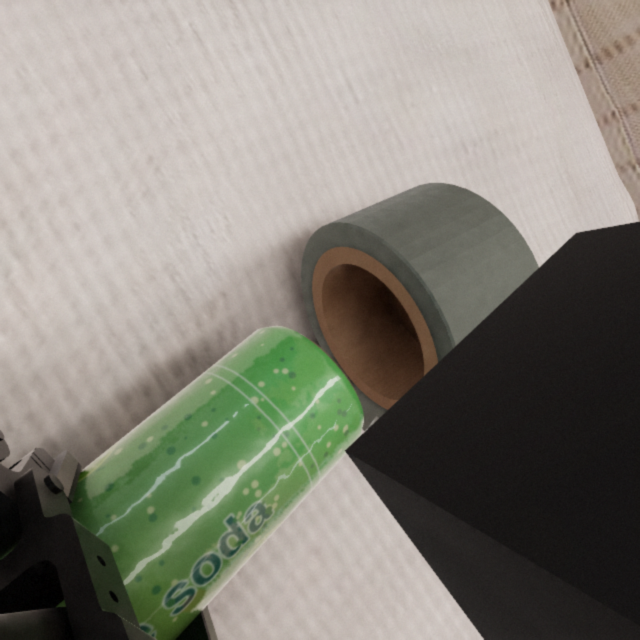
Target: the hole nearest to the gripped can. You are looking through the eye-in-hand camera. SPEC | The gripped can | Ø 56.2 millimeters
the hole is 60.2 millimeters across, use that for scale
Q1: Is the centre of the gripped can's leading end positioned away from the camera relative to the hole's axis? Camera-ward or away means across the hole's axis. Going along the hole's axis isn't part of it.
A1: yes

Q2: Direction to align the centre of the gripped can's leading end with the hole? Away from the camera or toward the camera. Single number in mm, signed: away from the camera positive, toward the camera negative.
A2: -4.8

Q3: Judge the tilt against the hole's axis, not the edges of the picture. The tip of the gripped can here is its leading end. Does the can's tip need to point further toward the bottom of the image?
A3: Yes

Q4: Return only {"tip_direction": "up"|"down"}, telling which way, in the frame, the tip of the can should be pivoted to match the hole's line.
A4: {"tip_direction": "down"}

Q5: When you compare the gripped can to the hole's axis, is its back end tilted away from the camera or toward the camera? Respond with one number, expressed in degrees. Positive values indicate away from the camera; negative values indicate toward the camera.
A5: -1
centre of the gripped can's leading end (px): [315, 377]
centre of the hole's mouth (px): [368, 334]
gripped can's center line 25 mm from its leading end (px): [268, 420]
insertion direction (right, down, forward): [0.79, -0.42, 0.45]
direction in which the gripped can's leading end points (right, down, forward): [0.67, -0.58, 0.47]
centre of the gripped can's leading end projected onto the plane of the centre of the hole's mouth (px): [367, 345]
